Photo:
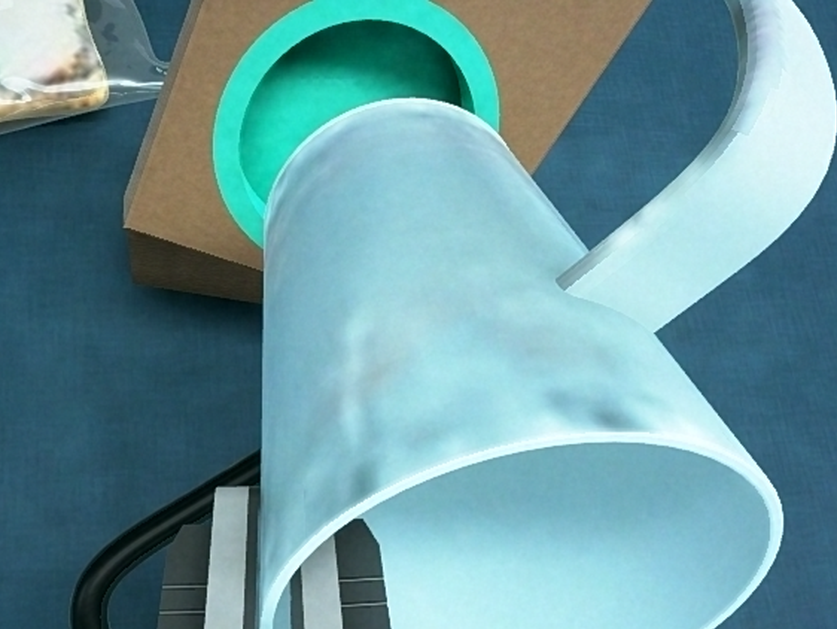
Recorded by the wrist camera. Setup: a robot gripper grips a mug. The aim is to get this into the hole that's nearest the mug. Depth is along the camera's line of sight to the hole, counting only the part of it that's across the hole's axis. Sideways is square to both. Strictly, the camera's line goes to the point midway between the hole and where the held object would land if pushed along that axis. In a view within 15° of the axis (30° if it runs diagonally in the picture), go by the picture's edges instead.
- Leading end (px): (393, 227)
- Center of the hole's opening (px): (359, 149)
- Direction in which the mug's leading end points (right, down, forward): [-0.12, -0.72, 0.68]
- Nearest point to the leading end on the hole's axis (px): (389, 214)

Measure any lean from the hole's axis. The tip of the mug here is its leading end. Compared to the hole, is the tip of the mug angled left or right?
Right.

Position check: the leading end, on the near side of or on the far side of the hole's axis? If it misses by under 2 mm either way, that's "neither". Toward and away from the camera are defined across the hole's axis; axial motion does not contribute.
Far side

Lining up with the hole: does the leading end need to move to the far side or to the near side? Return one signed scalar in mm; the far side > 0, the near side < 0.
-3.7
